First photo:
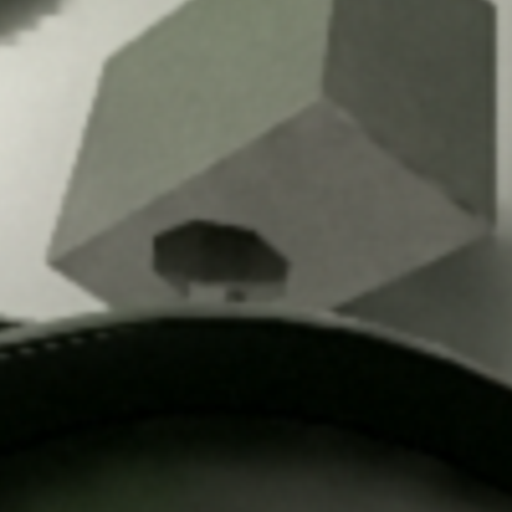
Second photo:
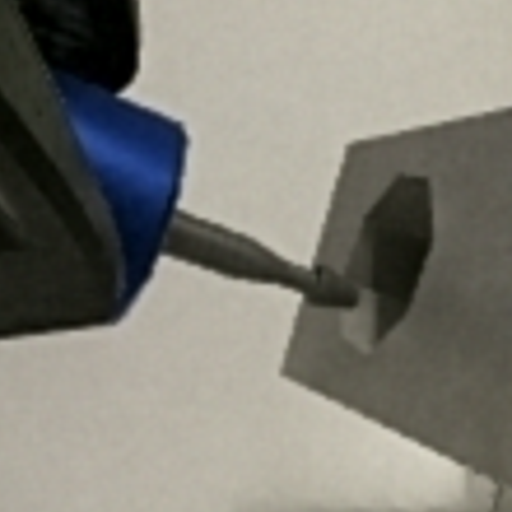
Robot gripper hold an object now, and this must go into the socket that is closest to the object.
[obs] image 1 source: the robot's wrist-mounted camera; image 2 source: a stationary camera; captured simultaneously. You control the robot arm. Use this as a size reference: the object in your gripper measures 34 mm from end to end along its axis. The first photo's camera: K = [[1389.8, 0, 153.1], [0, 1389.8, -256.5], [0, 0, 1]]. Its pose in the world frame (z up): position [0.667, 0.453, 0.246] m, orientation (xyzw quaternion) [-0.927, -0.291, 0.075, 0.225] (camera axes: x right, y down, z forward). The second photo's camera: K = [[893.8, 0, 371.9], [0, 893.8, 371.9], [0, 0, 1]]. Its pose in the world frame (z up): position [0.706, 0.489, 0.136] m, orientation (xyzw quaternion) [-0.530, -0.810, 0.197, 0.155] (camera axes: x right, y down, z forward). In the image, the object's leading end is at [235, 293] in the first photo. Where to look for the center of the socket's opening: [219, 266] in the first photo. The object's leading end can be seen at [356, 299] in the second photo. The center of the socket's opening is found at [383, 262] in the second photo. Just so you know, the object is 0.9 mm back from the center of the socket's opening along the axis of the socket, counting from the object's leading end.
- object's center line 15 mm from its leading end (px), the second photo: [203, 244]
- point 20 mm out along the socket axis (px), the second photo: [171, 188]
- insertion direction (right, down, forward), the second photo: [0.87, 0.25, 0.43]
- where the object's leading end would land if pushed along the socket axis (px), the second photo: [365, 302]
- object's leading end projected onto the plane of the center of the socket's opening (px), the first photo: [237, 286]

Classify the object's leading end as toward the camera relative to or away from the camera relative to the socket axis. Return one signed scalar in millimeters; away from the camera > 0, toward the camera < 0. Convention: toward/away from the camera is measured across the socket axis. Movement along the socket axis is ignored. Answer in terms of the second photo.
1.0

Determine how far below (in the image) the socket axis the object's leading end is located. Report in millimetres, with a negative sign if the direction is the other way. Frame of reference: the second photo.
4.0

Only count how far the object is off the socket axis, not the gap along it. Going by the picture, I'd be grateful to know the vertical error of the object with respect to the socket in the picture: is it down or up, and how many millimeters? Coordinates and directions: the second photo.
Down, 4.0 mm

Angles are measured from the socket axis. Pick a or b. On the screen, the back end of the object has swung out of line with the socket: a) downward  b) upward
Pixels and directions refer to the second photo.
b

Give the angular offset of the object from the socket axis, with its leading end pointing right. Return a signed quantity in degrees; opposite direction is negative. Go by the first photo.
1.6

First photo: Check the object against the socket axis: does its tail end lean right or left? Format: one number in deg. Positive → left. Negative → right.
1.6

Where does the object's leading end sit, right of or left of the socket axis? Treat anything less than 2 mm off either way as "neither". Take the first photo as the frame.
right

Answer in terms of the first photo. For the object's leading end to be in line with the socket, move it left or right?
left
